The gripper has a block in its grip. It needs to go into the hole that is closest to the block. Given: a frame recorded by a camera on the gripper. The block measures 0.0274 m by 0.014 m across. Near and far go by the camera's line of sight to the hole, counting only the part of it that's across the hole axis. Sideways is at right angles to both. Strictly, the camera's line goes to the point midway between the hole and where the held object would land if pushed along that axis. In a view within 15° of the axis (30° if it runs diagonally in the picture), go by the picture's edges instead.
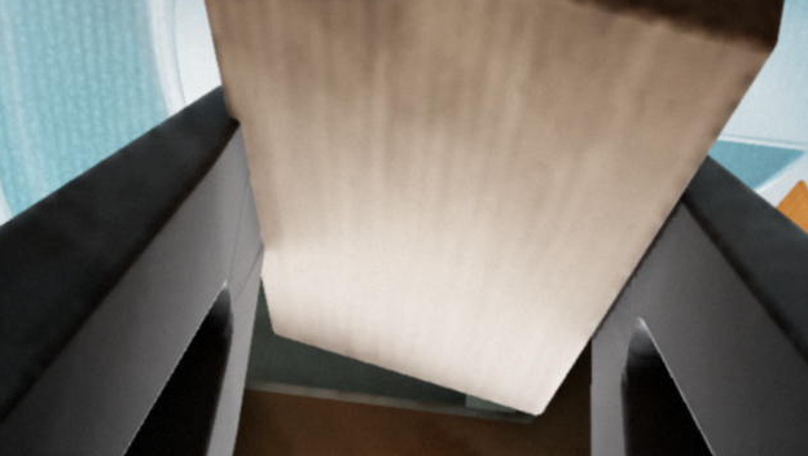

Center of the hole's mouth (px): [383, 319]
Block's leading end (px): [424, 311]
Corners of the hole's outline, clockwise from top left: [252, 229], [524, 267], [519, 413], [228, 377]
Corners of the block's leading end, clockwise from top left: [317, 213], [573, 289], [541, 418], [270, 334]
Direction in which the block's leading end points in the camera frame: [-0.04, 0.44, 0.90]
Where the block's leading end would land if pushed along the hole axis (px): [417, 326]
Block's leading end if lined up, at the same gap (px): [389, 304]
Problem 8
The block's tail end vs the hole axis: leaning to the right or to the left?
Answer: Left
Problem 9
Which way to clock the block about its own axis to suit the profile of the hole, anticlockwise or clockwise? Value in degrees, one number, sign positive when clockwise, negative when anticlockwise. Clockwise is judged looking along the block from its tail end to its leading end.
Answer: -12
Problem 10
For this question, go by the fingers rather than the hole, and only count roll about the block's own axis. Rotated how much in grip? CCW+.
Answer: -12°
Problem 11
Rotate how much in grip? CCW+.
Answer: +12°
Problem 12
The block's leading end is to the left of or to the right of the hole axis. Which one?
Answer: Right
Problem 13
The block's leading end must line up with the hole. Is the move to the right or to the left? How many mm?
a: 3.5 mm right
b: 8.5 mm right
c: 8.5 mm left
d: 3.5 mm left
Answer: d
